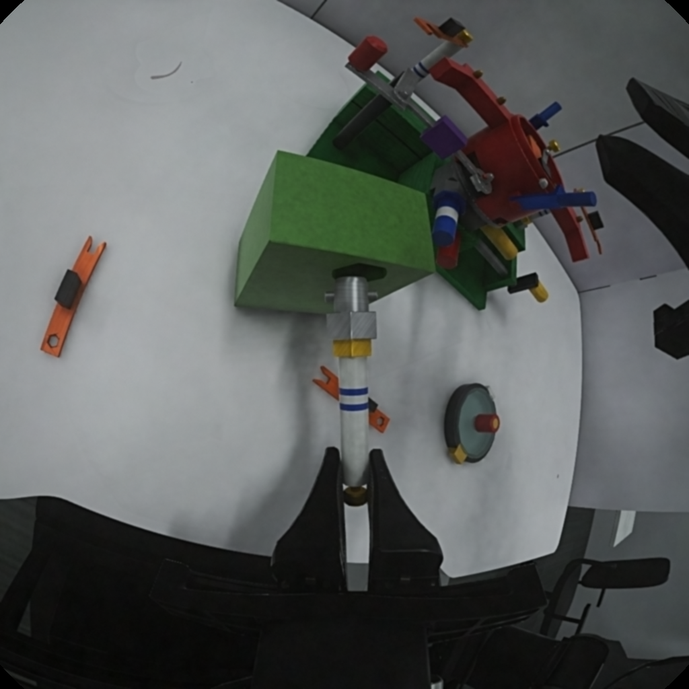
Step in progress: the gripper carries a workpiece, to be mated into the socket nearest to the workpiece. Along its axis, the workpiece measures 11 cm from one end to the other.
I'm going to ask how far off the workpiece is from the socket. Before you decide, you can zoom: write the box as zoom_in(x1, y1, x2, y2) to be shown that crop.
zoom_in(200, 170, 500, 470)
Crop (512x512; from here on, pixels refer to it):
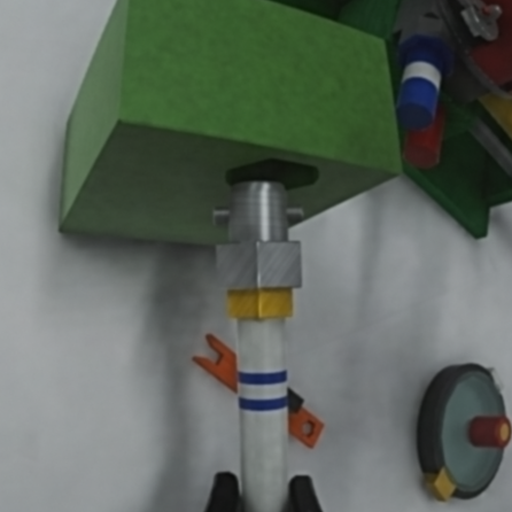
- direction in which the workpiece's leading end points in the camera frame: [-0.03, -1.00, -0.02]

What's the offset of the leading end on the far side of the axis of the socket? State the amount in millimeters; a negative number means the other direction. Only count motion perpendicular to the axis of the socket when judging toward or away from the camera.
-1.8
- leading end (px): [257, 185]

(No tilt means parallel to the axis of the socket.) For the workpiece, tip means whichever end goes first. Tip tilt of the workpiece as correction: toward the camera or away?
As correction, the tip should be tilted 10° away from the camera.

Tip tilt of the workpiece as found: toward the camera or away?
As found, the tip is tilted 10° toward the camera.
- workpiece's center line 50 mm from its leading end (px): [262, 369]
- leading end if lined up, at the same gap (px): [272, 187]
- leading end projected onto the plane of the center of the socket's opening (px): [257, 175]

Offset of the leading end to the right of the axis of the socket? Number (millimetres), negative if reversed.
-4.1

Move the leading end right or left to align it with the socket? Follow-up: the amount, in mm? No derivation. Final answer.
right, 4.1 mm
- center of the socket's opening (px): [272, 177]
